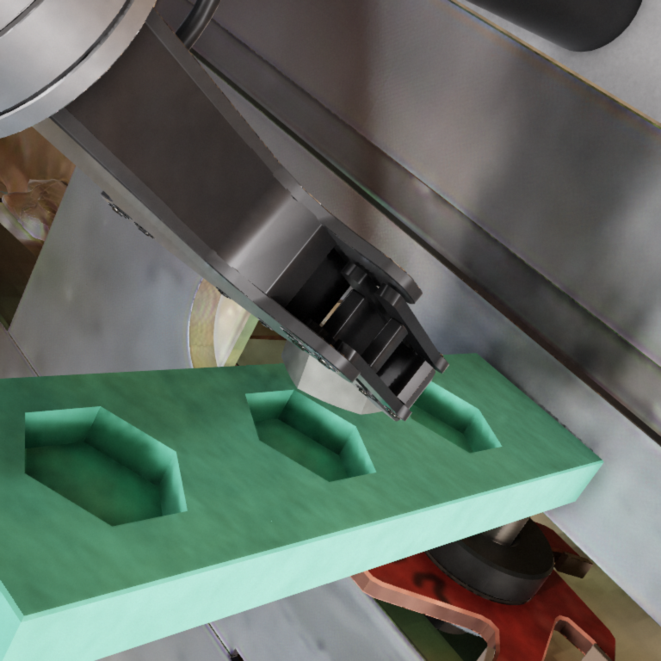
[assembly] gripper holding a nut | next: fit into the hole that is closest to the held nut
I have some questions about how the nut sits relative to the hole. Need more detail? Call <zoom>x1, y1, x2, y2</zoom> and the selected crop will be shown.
<zoom>140, 250, 420, 530</zoom>
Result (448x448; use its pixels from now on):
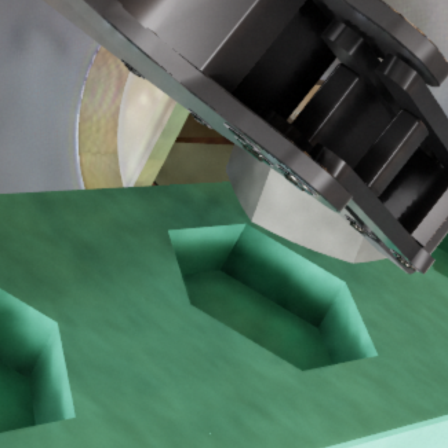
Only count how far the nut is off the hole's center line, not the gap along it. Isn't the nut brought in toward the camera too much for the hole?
No
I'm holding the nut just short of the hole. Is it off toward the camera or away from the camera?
It's off away from the camera.
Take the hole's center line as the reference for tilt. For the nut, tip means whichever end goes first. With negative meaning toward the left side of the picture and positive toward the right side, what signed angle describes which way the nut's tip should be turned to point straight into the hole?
-9°
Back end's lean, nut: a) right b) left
b
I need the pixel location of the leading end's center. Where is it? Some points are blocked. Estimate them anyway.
[319, 212]
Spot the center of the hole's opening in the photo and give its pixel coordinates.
[272, 292]
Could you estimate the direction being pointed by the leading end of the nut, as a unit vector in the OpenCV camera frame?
[-0.32, 0.87, 0.37]
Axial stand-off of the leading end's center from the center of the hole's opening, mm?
12.2 mm
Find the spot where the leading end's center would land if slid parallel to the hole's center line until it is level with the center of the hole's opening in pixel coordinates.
[289, 263]
